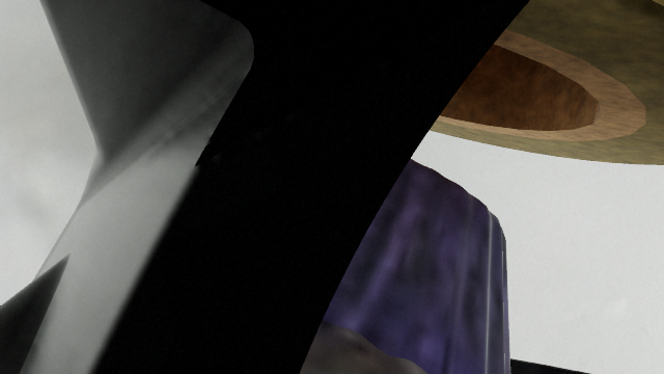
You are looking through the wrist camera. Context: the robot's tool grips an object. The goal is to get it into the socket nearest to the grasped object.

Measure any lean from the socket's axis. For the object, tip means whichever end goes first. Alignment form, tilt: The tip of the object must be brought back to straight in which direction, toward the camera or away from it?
The tip must be brought back 11° toward the camera.
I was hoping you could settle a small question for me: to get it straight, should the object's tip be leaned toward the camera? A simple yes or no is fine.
Yes
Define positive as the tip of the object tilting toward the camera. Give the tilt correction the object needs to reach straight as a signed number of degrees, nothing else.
11
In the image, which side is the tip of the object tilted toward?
Right
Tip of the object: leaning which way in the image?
Right
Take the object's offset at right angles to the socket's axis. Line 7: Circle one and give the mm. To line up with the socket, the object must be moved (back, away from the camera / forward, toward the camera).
Back, away from the camera, 2.5 mm
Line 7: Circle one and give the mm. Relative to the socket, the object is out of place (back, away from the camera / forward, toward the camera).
Forward, toward the camera, 2.5 mm
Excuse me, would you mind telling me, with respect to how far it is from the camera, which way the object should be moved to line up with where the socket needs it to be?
Farther from the camera
